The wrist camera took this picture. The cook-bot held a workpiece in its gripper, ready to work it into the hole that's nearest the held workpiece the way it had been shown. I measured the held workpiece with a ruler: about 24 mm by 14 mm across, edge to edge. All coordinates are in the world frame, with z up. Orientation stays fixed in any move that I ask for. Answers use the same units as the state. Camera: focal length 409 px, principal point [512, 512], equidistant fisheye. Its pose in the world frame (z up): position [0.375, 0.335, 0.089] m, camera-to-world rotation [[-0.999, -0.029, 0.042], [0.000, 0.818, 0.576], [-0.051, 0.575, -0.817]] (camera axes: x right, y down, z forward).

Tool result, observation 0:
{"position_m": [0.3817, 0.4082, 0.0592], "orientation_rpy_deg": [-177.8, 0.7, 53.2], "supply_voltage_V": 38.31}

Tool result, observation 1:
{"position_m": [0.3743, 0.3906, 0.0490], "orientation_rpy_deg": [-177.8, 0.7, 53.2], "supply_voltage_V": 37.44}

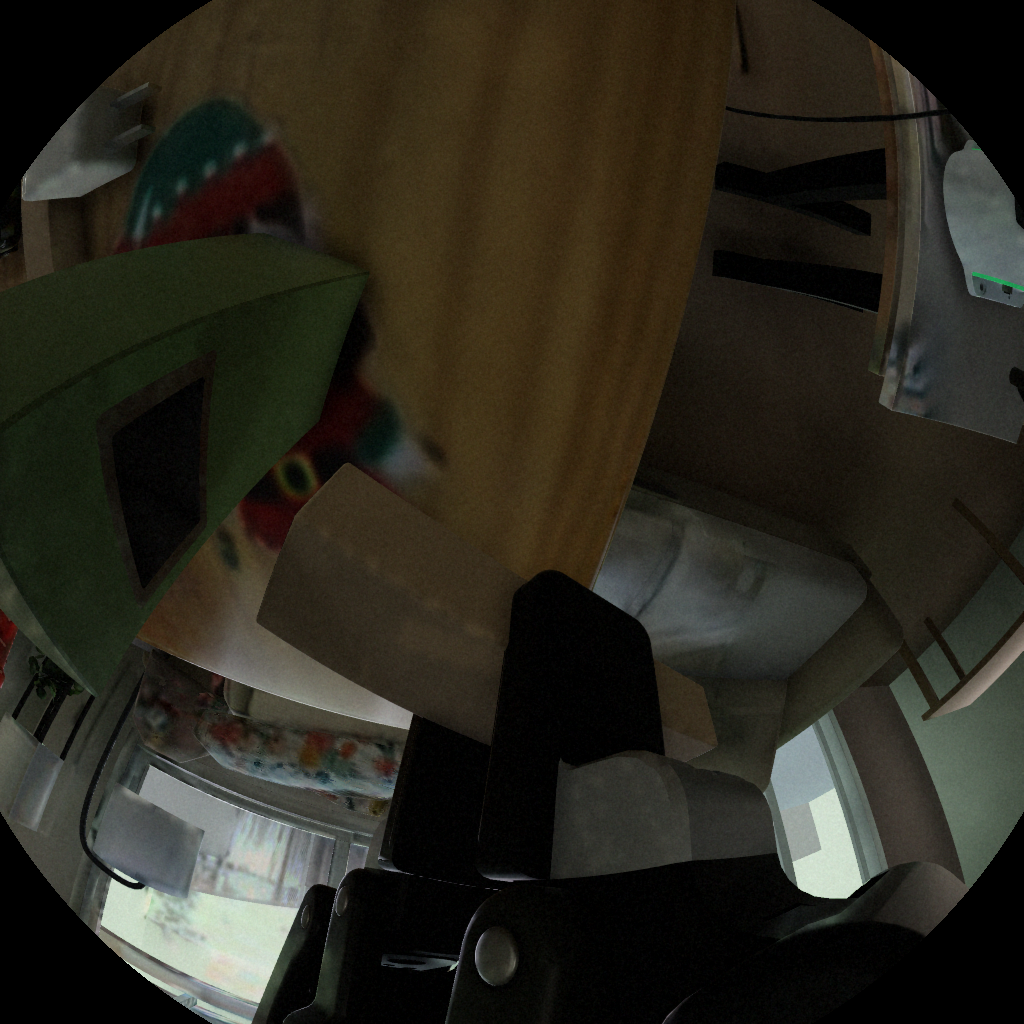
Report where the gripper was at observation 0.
[0.3817, 0.4082, 0.0592]
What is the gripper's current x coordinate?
0.3743
